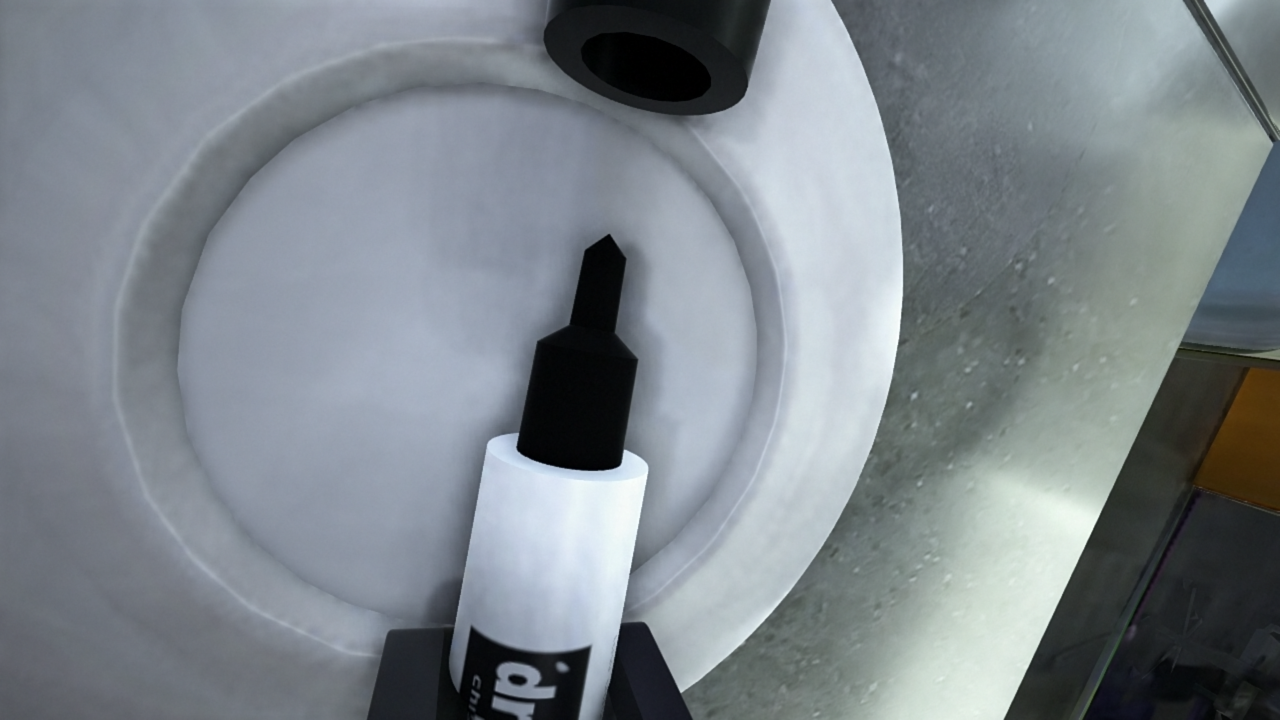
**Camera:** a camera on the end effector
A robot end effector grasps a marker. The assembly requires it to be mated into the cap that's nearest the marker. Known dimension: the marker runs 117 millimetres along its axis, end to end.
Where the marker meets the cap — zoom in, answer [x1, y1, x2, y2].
[200, 0, 890, 690]
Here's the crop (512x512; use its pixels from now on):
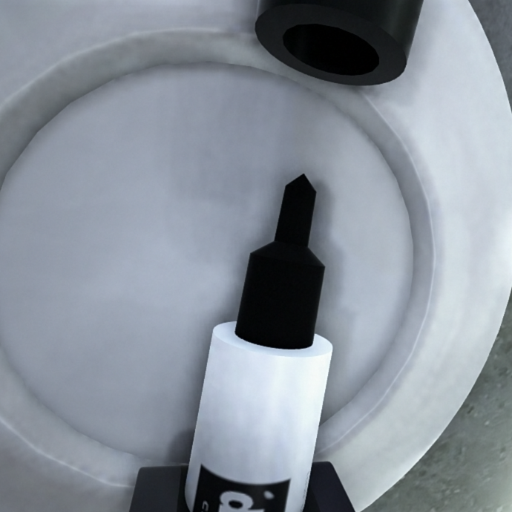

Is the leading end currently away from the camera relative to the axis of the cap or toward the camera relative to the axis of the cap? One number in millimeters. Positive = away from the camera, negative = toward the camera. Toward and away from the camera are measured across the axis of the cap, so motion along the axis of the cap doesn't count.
4

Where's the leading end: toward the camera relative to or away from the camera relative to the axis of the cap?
Away

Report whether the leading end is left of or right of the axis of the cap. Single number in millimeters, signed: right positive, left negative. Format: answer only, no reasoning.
0

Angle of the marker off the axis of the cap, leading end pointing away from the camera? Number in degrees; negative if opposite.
6

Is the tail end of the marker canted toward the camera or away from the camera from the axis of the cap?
Toward
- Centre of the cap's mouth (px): (330, 52)
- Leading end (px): (303, 173)
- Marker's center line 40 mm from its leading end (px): (248, 479)
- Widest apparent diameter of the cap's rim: 100 px
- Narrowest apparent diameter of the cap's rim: 45 px
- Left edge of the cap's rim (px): (282, 39)
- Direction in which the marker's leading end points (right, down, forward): [0.18, -0.98, -0.04]
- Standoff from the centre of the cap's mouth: 13 mm
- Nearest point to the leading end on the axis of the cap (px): (307, 170)
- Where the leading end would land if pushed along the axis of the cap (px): (324, 68)
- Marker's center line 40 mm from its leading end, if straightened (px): (247, 456)
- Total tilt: 6°
